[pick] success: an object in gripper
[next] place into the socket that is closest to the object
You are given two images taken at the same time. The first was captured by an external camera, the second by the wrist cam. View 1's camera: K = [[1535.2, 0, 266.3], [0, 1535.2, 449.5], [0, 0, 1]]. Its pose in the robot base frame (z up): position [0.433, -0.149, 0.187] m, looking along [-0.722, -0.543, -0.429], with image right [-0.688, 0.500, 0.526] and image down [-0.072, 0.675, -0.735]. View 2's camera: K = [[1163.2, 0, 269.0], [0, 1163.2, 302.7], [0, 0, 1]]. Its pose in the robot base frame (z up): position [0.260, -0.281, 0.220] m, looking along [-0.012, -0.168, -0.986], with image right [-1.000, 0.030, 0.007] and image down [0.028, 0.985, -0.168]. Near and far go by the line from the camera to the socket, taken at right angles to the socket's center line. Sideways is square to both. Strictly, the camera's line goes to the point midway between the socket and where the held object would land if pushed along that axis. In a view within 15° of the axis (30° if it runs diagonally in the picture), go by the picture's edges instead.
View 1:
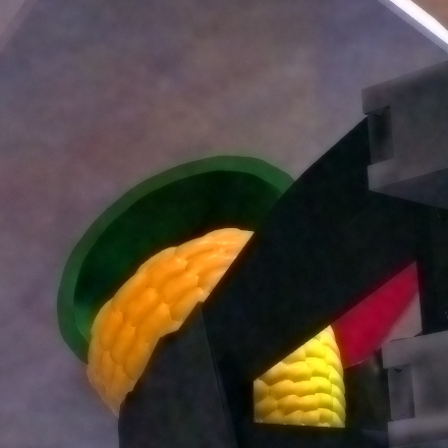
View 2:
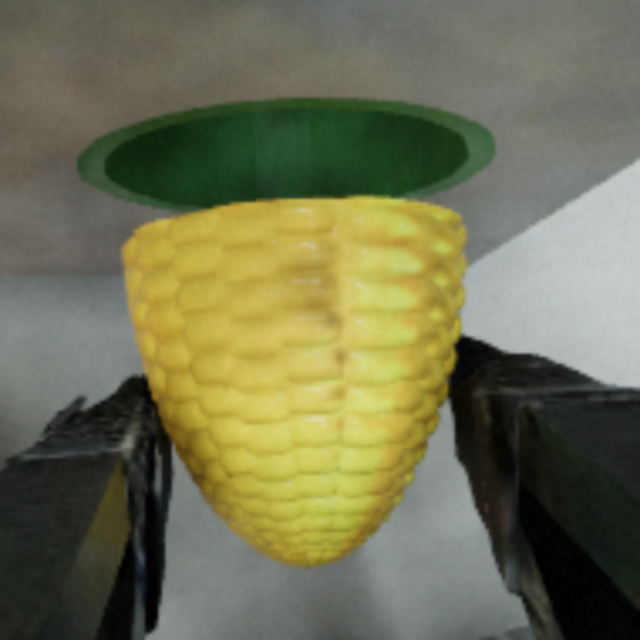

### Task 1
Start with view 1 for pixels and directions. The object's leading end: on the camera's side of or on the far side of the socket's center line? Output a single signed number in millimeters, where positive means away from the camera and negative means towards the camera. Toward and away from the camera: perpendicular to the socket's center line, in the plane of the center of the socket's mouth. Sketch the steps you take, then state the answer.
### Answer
View 1: leading end at [192, 320], socket at [185, 269]
View 2: leading end at [293, 238], socket at [286, 166]
Let g be the gap along the axis, d the offset away from view 1's camera, and s the offset to the right in view 1
s ≈ -4.3 mm
In view 1 it looks 7.7 mm out along the axis: 0.77 g + 0.64 d + 0.01 s = 7.7
In view 2 it looks 0.6 mm across the axis (right is positive): 0.86 d + 0.52 s = 0.6
Solving: g = 7.3 mm, d = 3.3 mm
Answer: 3.3

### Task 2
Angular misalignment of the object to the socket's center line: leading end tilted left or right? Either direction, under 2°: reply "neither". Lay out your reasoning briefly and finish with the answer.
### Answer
Leading end at [192, 320]
20 mm back along its center line: [252, 398]
If it were straight, that would be at [251, 398]
The difference has a component of 1.1 px right
At about 6.14 px/mm, that's 1.1 / 6.14 = 0.2 mm
Its tail end leans asin(0.2 / 20) = 1° that way, so its leading end points left
Answer: neither

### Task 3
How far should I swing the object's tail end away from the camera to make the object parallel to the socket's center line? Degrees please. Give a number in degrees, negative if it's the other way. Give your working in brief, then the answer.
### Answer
If it were straight, the object would be seen about 52° from end-on
It's seen about 53° from end-on
Its tail end leans 53 - 52 = 1° away from the camera, so its leading end points towards the camera
Answer: -1

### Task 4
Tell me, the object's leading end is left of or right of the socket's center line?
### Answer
left
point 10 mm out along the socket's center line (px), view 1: [213, 305]
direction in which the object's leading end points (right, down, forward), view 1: [-0.51, -0.68, 0.53]
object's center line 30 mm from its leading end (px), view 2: [306, 493]
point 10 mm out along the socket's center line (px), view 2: [289, 251]
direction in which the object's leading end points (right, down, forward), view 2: [-0.05, -0.98, 0.17]
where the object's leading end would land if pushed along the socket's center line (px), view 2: [291, 179]
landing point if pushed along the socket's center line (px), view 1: [172, 294]

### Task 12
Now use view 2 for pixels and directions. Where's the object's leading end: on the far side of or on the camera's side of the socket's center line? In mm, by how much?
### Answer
far side, 5.4 mm

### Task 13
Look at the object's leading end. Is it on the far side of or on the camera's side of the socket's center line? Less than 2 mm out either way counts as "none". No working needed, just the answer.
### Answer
far side
